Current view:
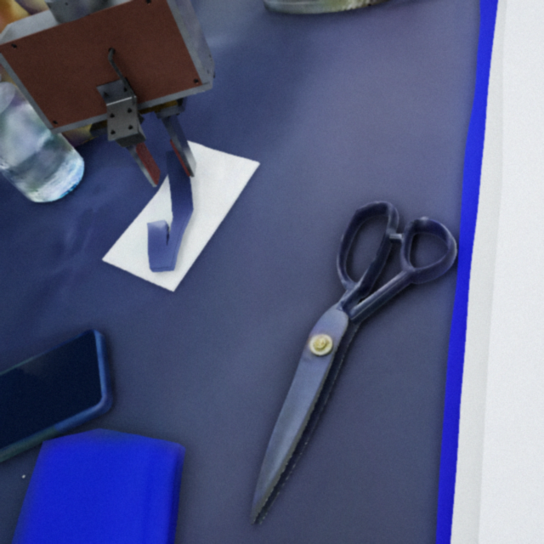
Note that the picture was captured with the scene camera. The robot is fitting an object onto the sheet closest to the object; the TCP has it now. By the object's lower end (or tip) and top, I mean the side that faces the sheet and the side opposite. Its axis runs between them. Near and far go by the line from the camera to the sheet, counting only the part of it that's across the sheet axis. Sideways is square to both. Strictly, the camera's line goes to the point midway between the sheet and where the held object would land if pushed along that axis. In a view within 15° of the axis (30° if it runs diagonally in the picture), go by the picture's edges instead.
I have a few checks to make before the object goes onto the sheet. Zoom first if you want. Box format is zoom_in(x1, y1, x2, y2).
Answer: zoom_in(30, 90, 290, 350)
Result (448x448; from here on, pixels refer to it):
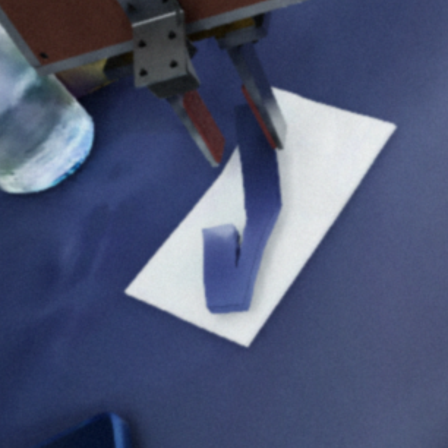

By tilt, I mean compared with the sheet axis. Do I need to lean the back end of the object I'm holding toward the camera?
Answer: No.

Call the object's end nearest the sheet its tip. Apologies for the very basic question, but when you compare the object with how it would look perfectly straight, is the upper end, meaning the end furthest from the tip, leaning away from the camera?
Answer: No

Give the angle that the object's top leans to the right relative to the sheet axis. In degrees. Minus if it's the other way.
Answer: 1

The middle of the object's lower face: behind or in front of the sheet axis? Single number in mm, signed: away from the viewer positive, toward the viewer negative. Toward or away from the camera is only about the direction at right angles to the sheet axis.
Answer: -5

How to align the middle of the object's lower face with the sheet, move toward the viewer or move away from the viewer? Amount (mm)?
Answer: 5 mm away

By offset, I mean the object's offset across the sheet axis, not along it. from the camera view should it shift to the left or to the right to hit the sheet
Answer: to the right

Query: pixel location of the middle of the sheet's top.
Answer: [260, 201]

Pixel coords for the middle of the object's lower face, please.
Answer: [248, 203]

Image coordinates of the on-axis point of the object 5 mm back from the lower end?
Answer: [245, 197]

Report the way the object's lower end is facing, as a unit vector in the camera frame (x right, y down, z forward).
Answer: [0.28, 0.53, 0.80]

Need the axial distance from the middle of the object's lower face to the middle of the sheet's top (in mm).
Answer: 8

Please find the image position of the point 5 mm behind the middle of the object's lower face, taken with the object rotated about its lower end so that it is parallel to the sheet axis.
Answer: [244, 197]

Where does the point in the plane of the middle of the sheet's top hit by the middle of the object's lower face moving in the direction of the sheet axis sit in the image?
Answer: [255, 212]

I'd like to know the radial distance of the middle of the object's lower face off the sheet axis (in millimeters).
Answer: 8

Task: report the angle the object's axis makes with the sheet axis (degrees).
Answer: 4
